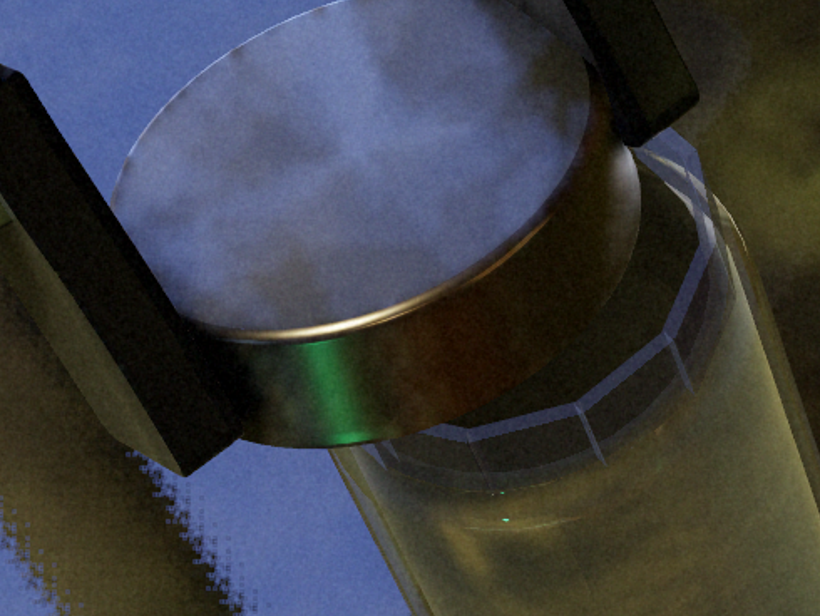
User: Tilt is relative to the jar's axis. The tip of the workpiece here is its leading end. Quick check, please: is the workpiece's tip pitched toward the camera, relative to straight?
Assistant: Yes

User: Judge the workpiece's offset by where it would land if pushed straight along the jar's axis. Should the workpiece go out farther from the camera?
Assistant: Yes

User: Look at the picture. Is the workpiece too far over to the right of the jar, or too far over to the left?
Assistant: left

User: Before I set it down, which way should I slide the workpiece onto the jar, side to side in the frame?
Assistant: Right

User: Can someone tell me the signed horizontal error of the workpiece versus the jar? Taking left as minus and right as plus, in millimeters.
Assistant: -8.7 mm
